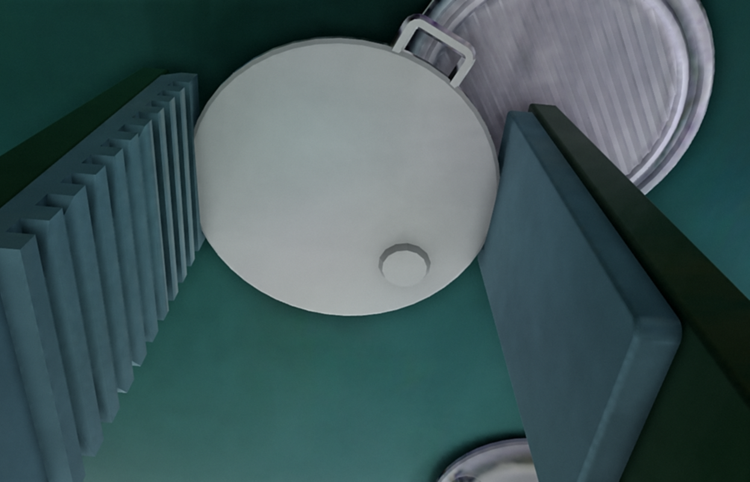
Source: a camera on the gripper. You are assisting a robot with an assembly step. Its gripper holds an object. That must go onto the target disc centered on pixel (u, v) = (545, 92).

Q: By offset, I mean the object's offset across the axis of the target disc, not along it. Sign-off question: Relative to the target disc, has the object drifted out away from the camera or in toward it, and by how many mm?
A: Out away from the camera, 4.0 mm
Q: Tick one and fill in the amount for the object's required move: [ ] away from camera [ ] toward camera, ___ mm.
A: Toward camera, 4.0 mm
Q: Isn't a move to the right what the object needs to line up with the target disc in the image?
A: Yes
